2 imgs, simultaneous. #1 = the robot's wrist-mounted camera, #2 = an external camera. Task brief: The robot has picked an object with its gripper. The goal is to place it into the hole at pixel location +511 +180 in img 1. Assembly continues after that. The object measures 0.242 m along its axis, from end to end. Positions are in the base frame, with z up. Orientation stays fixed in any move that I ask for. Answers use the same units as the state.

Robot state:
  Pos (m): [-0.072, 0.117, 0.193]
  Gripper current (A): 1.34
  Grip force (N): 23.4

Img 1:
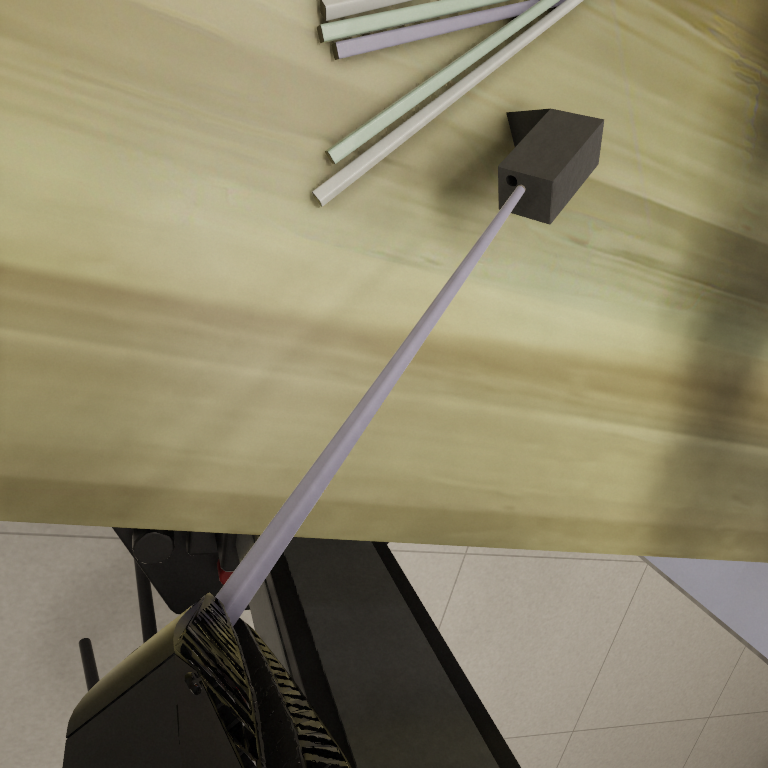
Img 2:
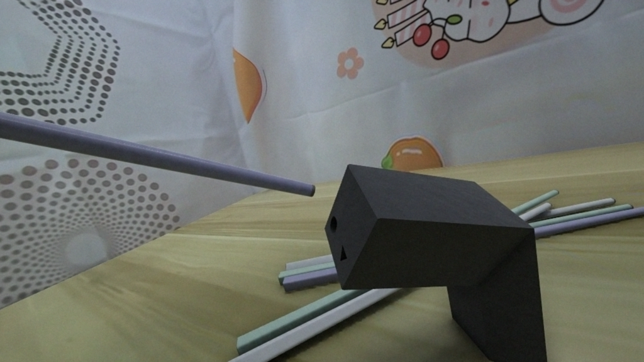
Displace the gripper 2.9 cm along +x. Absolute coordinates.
[-0.043, 0.117, 0.193]
